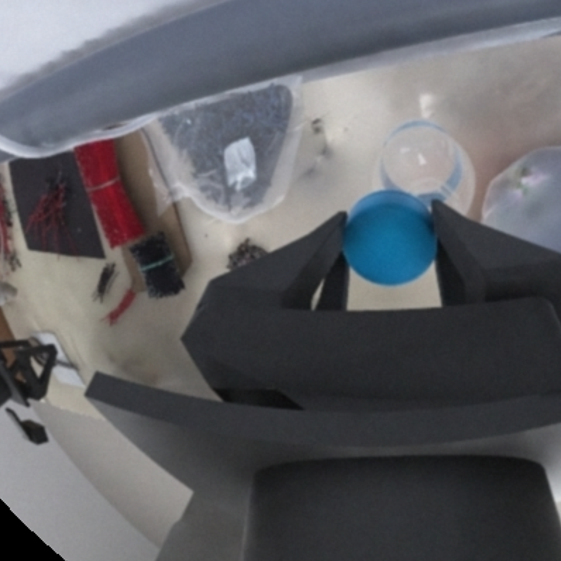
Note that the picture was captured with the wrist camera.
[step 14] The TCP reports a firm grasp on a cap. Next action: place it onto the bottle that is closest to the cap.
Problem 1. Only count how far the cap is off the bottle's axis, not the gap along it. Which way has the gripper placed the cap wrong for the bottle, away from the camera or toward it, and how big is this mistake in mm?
Toward the camera, 7 mm.

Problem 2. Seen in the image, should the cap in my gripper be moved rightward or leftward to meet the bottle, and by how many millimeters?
Rightward, 17 mm

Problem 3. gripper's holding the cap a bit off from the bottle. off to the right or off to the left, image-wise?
to the left

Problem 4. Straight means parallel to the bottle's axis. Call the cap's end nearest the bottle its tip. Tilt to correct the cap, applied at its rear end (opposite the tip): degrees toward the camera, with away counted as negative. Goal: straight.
6°
